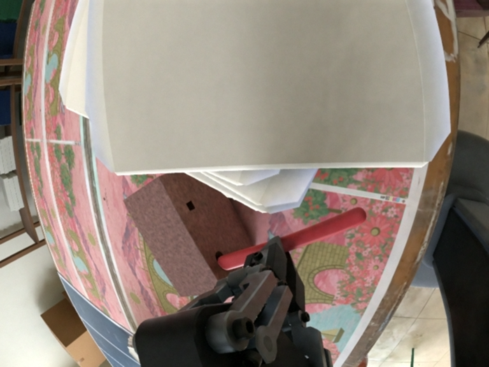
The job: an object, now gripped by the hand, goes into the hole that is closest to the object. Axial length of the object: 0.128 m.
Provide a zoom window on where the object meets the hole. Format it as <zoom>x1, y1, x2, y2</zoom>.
<zoom>160, 220, 260, 320</zoom>
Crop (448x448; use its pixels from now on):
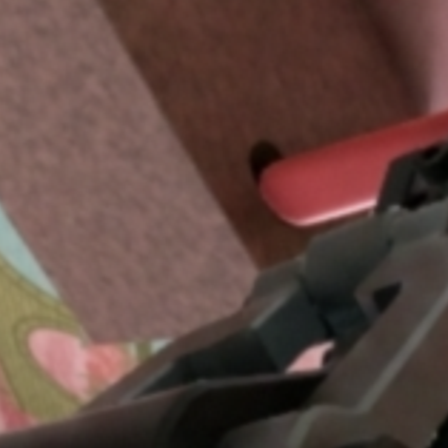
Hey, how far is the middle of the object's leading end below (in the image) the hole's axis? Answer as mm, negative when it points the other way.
3.0
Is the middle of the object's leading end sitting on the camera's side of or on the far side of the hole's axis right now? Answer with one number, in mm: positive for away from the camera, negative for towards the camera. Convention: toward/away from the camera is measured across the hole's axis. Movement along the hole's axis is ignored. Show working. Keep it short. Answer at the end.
Leading end at (269, 200), hole at (277, 183)
Gap along the axis ≈ 4.1 mm
Pushed straight in, it lands at (253, 203)
Its miss has a component of 28.0 px towards the camera
Scale that way ≈ 3.11 px/mm
Offset = 28.0 / 3.11 = 9.0 mm
So: -9.0
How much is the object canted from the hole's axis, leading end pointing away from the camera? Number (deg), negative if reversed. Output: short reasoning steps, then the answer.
Leading end at (269, 200)
20 mm back along its center line: (343, 178)
If it were straight, that would be at (350, 181)
The difference has a component of 5.6 px towards the camera
At about 3.08 px/mm, that's 5.6 / 3.08 = 1.8 mm
Its rear end leans asin(1.8 / 20) = 5° that way, so its leading end points away from the camera
So: 5
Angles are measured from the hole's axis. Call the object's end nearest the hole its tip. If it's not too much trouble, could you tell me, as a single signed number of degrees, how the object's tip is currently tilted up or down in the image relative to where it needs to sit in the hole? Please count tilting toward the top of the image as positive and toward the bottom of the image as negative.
-3°
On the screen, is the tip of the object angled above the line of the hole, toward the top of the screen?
No
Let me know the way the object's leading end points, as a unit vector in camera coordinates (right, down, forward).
[-0.75, 0.42, 0.51]
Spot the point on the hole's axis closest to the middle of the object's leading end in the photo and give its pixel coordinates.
(292, 179)
